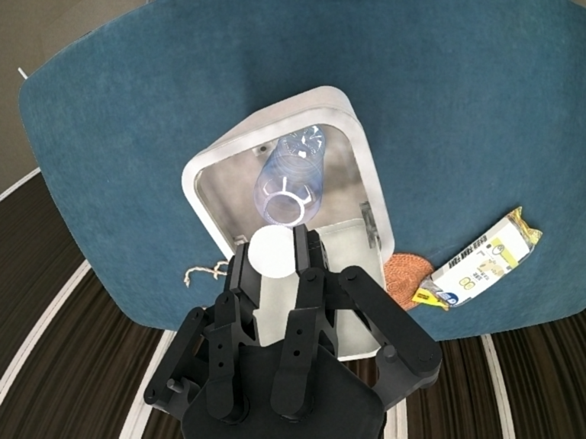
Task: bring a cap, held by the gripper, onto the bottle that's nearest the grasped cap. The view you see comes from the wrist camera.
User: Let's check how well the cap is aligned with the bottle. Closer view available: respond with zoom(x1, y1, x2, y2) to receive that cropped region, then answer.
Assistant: zoom(210, 180, 330, 300)
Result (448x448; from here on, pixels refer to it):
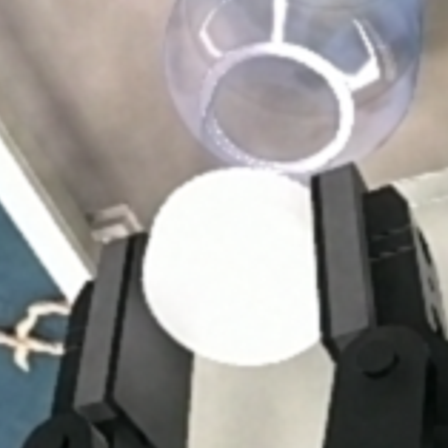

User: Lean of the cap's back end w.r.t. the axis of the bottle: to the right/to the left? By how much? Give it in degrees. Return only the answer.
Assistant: Right, 3 degrees

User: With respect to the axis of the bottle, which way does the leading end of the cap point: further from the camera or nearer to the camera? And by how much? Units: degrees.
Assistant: Further, 9 degrees

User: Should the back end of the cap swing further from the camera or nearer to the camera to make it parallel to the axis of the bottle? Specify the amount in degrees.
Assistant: Further, 9 degrees

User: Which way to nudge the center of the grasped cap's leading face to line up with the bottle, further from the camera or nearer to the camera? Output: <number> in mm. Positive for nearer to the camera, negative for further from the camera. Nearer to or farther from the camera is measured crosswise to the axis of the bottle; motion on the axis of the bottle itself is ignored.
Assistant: 0.1

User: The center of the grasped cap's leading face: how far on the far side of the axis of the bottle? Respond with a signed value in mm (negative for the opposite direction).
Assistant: 0.1

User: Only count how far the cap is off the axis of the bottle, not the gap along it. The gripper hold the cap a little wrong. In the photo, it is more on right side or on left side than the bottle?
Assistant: Right side

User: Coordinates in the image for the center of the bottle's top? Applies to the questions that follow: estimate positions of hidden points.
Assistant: [275, 112]

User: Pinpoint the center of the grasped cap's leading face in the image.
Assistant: [247, 252]

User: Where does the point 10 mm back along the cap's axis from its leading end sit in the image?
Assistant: [240, 286]

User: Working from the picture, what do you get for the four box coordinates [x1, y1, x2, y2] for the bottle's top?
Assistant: [198, 43, 354, 176]

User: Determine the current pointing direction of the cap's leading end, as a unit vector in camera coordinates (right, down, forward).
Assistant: [0.05, -0.45, 0.89]

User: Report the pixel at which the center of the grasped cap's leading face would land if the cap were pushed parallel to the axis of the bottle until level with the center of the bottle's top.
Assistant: [285, 115]

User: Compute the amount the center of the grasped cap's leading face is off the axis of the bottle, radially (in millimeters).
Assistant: 1.9 mm
